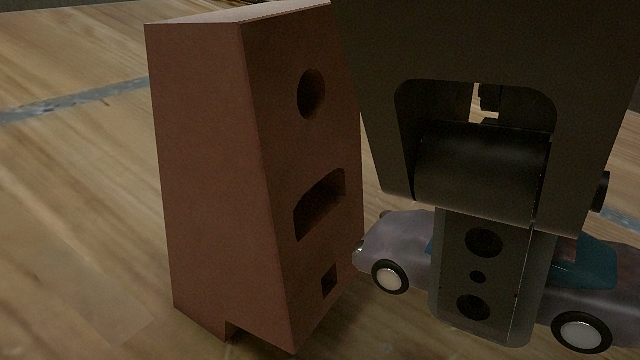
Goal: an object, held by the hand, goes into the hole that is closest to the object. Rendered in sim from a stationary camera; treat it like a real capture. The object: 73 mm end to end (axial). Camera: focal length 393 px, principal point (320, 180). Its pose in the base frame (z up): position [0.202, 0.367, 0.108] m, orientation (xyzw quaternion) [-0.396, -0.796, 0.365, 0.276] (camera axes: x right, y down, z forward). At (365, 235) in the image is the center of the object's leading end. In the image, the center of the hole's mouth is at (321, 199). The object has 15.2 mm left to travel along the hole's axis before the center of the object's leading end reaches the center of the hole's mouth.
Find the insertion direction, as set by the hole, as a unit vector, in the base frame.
[0.00, -0.96, -0.27]
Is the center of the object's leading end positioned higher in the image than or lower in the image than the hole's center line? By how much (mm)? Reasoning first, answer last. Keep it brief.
Leading end at (365, 235), hole at (321, 199)
Gap along the axis ≈ 15.2 mm
Pushed straight in, it lands at (323, 223)
Its miss has a component of 22.7 px down in the image
Scale that way ≈ 3.08 px/mm
Offset = 22.7 / 3.08 = 7.4 mm
So: Lower, 7.4 mm
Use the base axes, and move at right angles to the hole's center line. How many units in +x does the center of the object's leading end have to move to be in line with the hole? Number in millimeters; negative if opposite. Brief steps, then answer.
Move down in the image ≈ -7.4 mm, along [0.61, 0.21, -0.76]
Move away from the camera ≈ -5.6 mm, along [-0.79, 0.16, -0.59]
x: -7.4 × 0.61 + -5.6 × -0.79 = -0.1 mm
So: -0.1
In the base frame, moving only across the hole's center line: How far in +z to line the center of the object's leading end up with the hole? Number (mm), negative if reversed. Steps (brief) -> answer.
Move down in the image ≈ -7.4 mm, along [0.61, 0.21, -0.76]
Move away from the camera ≈ -5.6 mm, along [-0.79, 0.16, -0.59]
z: -7.4 × -0.76 + -5.6 × -0.59 = 8.9 mm
So: 8.9
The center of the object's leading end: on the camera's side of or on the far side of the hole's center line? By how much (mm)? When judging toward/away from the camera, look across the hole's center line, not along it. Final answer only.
Far side, 5.6 mm
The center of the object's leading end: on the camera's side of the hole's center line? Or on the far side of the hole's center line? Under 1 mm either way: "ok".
Far side
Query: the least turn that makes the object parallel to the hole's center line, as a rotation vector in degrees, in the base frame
[-4, 0, 0]
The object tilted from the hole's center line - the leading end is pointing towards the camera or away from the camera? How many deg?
Away, 2°
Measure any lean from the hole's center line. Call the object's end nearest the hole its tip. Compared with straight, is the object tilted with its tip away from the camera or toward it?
It's tilted with its tip away from the camera.
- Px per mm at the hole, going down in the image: 3.1
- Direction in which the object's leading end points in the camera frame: [-0.84, -0.13, 0.53]
